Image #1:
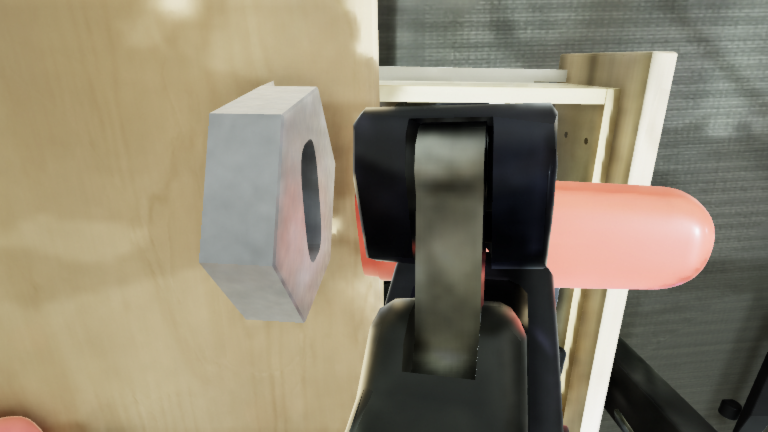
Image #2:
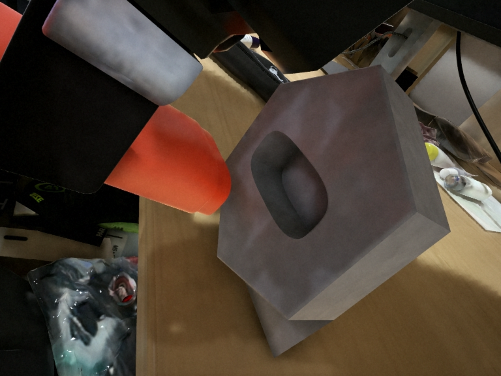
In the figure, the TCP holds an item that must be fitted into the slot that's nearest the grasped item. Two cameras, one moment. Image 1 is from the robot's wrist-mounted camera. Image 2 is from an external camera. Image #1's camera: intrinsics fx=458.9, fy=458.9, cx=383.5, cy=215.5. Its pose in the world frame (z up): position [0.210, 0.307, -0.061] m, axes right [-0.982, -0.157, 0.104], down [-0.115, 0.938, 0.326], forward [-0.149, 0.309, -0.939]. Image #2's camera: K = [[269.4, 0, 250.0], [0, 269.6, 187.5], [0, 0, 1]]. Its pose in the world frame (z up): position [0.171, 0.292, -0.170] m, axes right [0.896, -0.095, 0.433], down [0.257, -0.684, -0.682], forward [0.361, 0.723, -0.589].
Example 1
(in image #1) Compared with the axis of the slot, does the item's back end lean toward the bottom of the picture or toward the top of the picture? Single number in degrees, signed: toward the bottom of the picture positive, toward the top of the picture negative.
0
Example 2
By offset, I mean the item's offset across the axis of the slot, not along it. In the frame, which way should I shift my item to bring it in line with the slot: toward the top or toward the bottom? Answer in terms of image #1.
top
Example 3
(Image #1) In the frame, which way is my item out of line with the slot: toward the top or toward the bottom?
bottom
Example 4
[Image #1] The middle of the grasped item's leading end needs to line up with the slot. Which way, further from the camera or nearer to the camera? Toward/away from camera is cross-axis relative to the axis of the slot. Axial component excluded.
Nearer
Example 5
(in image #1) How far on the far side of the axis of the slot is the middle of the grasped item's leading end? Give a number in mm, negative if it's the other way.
+23.0
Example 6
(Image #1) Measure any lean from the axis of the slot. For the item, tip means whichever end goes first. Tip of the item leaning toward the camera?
No
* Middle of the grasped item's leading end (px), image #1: (364, 228)
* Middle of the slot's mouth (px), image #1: (312, 202)
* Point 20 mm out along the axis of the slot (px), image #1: (369, 204)
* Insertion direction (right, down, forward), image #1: [-0.99, -0.04, 0.10]
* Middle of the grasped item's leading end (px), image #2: (204, 168)
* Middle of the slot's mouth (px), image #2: (282, 178)
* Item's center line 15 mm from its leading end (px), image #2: (168, 150)
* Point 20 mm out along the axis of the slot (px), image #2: (232, 156)
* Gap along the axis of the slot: 15.5 mm
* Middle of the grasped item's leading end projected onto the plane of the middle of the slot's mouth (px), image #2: (238, 181)
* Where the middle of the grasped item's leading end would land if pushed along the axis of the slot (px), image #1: (325, 227)
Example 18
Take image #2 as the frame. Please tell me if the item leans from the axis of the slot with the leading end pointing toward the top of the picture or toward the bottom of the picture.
Down
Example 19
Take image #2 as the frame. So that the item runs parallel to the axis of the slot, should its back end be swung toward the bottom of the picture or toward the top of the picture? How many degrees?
Down, 5°
